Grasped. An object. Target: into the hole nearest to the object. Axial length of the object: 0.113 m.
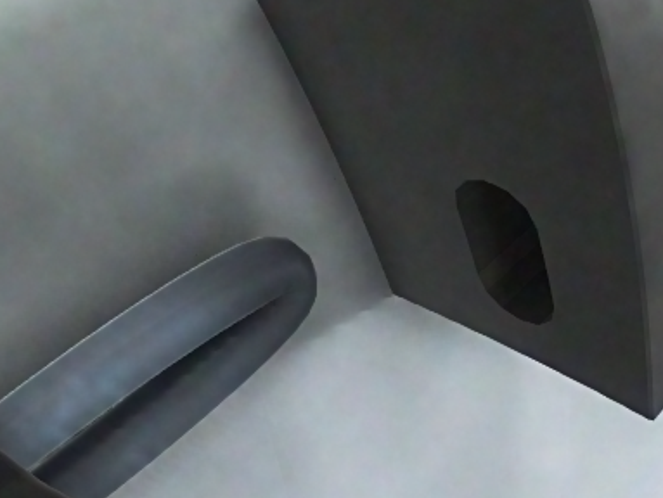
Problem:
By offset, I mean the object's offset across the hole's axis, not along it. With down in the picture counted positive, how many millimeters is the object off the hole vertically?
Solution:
-17.4 mm
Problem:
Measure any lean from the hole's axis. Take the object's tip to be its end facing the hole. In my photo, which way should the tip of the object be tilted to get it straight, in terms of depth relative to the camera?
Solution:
Toward the camera
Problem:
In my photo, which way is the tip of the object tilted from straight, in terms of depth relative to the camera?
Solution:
Away from the camera
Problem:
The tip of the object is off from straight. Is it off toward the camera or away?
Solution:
away
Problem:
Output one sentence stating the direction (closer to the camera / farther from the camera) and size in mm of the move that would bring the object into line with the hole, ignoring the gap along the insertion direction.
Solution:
Move it 8.3 mm closer to the camera.
